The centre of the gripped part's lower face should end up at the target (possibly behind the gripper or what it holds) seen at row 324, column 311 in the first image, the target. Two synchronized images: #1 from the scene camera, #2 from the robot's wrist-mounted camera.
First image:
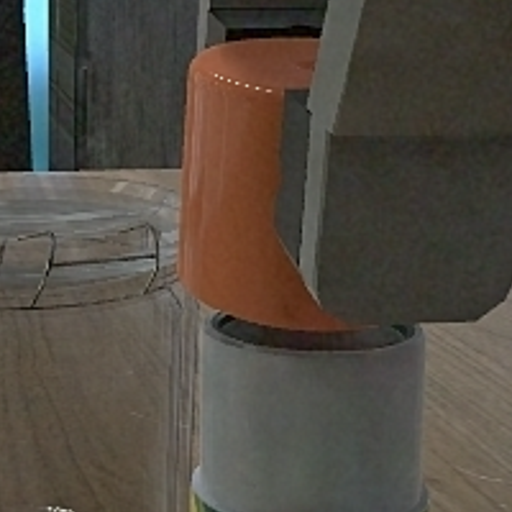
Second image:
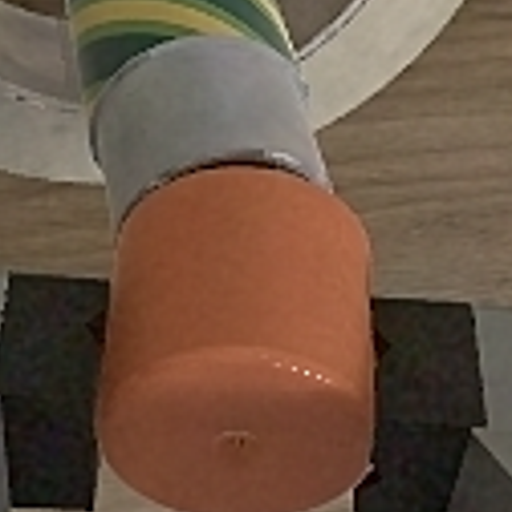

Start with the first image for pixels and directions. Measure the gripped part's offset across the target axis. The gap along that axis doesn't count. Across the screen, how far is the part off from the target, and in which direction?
1.7 mm to the left
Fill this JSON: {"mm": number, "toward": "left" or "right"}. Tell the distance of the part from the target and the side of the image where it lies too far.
{"mm": 1.7, "toward": "left"}
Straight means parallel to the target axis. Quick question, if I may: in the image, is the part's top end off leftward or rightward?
It is off 4° rightward.
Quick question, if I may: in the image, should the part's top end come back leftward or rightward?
It should come back 4° leftward.
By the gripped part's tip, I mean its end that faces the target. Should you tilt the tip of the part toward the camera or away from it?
toward
